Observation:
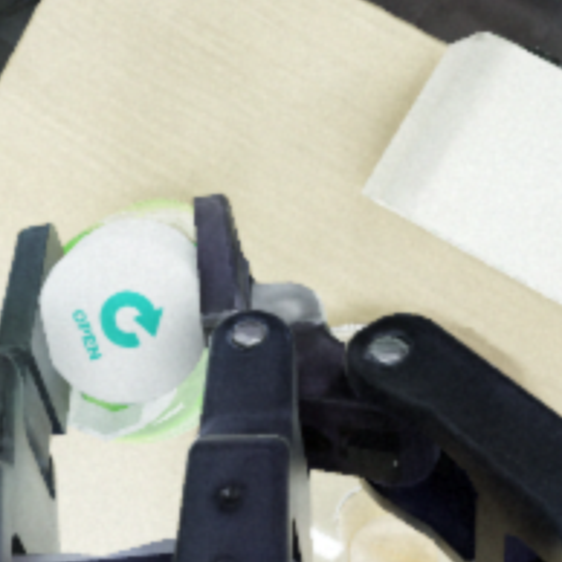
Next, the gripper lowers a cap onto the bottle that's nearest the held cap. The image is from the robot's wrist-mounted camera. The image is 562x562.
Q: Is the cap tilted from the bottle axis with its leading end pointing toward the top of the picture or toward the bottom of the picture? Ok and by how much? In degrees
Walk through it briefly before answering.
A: Leading end at [136, 294]
20 mm back along its center line: [122, 320]
If it were straight, that would be at [124, 314]
The difference has a component of 6.2 px toward the bottom of the picture
At about 5.85 px/mm, that's 6.2 / 5.85 = 1.1 mm
Its back end leans asin(1.1 / 20) = 3° that way, so its leading end points toward the top of the picture
=> up, 3 degrees
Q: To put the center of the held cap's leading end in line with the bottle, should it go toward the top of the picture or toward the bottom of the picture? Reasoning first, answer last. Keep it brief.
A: Leading end at [136, 294], bottle at [105, 388]
Gap along the axis ≈ 22.2 mm
Pushed straight on, it lands at [145, 277]
Its miss has a component of 111.9 px toward the top of the picture
Scale that way ≈ 4.42 px/mm
Offset = 111.9 / 4.42 = 25.3 mm
=> down
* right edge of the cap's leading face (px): [213, 296]
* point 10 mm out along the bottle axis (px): [98, 401]
